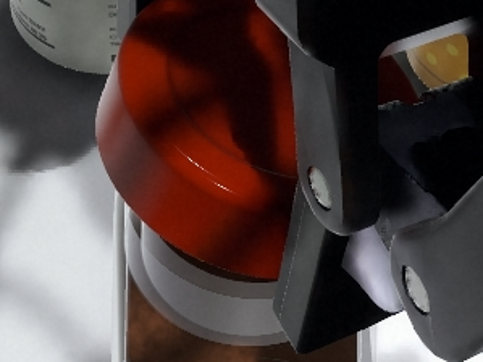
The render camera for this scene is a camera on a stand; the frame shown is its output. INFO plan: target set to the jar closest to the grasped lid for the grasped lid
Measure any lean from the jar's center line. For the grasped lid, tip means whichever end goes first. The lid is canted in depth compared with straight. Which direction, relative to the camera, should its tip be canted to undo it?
Away from the camera

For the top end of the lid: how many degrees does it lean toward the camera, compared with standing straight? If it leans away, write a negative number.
-9°

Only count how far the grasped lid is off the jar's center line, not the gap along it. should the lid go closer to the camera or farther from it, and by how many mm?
farther from the camera, 1.8 mm

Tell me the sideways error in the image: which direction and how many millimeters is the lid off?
Left, 1.2 mm

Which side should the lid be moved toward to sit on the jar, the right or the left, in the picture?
right

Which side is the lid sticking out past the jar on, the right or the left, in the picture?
left

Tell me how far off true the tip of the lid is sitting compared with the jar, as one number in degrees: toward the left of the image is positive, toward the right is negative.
13°

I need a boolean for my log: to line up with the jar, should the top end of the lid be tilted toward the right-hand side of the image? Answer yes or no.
no
